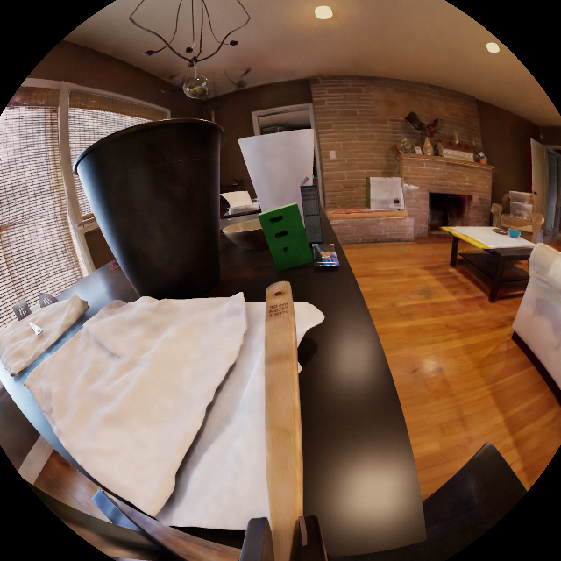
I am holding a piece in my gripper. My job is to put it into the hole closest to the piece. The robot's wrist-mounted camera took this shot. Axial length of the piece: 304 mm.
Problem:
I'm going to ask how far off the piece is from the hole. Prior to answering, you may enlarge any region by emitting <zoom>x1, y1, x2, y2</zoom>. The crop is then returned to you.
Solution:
<zoom>210, 220, 370, 380</zoom>
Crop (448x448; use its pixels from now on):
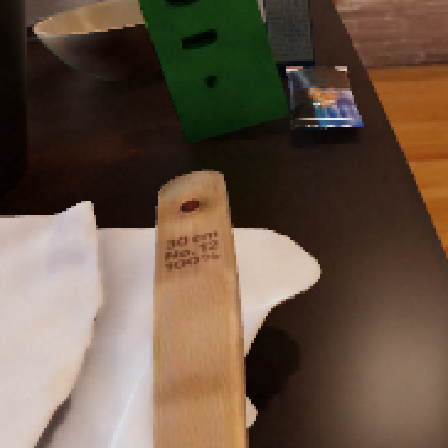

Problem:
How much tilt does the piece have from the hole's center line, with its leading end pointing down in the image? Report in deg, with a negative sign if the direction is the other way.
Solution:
-4

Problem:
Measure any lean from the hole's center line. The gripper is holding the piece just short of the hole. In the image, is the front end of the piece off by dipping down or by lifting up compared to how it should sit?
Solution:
up

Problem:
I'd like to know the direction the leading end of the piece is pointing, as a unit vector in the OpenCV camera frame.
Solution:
[-0.03, -0.48, 0.88]

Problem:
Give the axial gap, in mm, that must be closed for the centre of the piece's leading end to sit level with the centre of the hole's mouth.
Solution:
Can't tell exactly when looking along the axis: about 168 to 208 mm. A side view would help.

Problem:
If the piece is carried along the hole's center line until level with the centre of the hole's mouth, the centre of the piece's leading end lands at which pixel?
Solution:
(191, 41)

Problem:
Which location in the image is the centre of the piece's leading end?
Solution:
(191, 181)

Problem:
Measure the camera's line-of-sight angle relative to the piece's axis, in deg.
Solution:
30

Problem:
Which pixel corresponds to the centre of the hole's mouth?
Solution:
(198, 40)
